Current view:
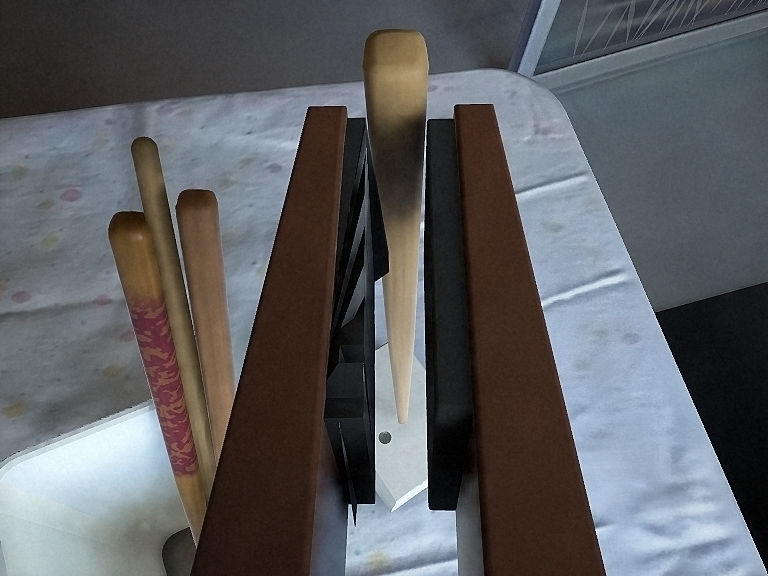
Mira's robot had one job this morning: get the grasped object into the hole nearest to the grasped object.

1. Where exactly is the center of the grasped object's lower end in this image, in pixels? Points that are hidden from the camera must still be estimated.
(402, 420)
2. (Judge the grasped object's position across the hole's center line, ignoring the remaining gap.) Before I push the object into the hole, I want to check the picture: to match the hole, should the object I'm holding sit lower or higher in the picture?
lower
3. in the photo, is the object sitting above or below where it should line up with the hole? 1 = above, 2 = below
1
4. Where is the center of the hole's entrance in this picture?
(385, 437)
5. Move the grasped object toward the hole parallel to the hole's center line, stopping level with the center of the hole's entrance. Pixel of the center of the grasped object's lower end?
(401, 423)
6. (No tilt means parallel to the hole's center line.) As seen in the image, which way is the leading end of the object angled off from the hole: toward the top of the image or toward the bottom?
top
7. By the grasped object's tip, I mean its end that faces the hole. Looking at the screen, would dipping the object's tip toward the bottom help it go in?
Yes
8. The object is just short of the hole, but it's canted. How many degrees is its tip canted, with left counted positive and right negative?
-6°
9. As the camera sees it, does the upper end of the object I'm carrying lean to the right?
No
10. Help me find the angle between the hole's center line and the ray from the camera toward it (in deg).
14°
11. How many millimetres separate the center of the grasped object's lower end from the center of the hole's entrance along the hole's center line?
Can't tell exactly from nearly end-on: roughly 0 to 29 mm. A look from the side would settle it.
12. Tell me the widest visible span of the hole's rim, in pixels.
13 px
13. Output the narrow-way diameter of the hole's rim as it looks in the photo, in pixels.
13 px
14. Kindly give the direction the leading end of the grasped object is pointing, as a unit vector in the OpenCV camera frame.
[0.03, 0.35, 0.94]
